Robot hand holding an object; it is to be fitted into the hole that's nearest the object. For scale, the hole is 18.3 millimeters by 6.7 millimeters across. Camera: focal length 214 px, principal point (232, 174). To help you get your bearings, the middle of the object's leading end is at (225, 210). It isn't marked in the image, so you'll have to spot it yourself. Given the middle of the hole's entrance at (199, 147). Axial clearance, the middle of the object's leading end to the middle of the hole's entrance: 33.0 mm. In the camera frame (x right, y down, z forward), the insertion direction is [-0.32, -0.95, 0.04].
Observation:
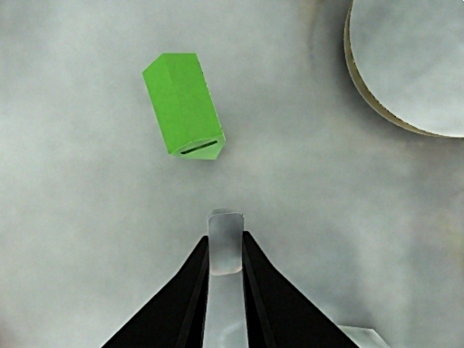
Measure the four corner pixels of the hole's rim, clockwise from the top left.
(179, 152), (216, 140), (217, 142), (183, 154)
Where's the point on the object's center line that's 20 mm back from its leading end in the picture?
(225, 245)
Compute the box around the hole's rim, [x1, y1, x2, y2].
[179, 140, 217, 154]
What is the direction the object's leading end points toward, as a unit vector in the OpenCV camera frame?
[0.01, -0.95, -0.32]
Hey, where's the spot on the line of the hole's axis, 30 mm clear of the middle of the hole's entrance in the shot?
(218, 206)
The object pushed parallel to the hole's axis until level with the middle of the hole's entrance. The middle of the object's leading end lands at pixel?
(203, 146)
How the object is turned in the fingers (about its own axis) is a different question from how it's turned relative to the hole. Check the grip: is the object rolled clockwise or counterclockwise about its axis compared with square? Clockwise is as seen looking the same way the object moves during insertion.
clockwise
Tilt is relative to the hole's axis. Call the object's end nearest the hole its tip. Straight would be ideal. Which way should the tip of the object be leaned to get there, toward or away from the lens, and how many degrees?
Away from the lens, 24°
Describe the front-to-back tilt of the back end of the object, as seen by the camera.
Leaning away from the camera
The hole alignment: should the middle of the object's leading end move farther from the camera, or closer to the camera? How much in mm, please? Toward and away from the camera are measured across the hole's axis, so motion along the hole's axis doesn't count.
Unclear from this view: probably between 1.0 mm closer and 9.0 mm farther. I'd look again from closer, or from another side.
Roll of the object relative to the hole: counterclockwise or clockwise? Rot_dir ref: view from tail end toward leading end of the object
clockwise
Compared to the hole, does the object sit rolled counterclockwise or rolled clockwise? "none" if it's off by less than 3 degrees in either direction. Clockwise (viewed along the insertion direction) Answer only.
clockwise
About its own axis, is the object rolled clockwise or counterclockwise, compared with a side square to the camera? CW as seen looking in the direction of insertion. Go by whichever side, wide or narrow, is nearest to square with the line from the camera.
clockwise
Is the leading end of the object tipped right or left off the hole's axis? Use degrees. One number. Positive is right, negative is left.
+16
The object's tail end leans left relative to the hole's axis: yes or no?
yes
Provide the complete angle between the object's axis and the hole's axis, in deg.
28
